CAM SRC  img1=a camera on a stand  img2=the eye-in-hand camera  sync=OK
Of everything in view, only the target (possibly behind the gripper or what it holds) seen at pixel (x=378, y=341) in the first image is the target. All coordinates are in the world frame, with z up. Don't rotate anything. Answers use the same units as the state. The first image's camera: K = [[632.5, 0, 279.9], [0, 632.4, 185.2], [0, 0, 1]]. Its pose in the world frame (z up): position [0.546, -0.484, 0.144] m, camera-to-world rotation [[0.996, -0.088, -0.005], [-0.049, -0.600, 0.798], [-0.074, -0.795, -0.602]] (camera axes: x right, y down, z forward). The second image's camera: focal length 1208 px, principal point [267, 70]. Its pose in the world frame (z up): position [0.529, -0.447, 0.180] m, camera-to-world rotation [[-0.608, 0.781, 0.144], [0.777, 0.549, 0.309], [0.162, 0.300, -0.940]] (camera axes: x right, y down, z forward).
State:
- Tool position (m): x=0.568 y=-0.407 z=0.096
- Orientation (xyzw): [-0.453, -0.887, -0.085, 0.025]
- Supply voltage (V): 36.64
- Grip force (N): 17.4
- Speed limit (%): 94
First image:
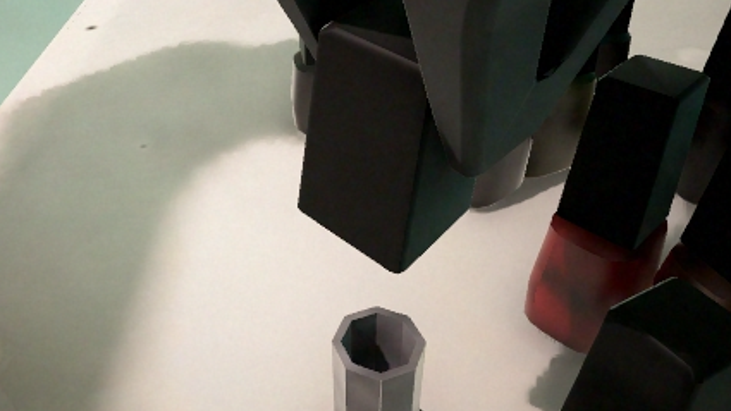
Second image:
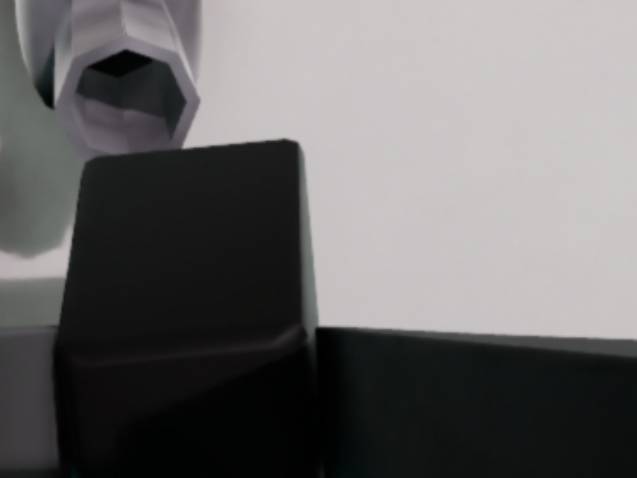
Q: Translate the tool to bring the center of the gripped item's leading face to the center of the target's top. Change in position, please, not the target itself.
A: x=-0.002 y=-0.008 z=-0.022

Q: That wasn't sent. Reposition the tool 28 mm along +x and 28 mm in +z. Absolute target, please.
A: x=0.596 y=-0.407 z=0.124
